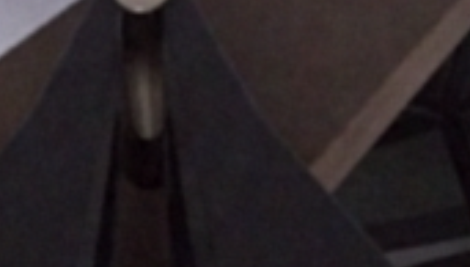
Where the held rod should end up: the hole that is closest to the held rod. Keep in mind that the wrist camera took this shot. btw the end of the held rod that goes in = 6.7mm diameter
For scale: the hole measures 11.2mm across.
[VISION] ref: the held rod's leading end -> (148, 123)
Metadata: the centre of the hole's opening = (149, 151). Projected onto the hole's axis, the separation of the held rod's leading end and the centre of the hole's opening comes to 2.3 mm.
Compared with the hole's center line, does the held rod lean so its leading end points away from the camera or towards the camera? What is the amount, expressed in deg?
0 degrees
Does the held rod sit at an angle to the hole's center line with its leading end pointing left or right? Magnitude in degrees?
Left, 1 degree
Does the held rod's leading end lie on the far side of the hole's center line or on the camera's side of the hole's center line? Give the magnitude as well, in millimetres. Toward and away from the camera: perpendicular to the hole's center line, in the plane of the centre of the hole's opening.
Far side, 3.3 mm
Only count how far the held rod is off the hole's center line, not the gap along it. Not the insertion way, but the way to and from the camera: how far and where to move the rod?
3.3 mm closer to the camera
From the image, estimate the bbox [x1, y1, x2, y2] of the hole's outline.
[116, 115, 181, 189]
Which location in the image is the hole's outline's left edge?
(116, 155)
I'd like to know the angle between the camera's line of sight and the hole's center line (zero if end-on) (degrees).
22 degrees
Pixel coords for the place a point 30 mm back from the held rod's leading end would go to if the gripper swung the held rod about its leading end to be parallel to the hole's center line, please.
(139, 27)
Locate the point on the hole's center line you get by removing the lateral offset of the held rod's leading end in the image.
(148, 144)
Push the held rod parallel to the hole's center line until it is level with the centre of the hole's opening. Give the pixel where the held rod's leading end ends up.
(148, 129)
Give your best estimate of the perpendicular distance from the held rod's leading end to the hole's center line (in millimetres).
3.3 mm
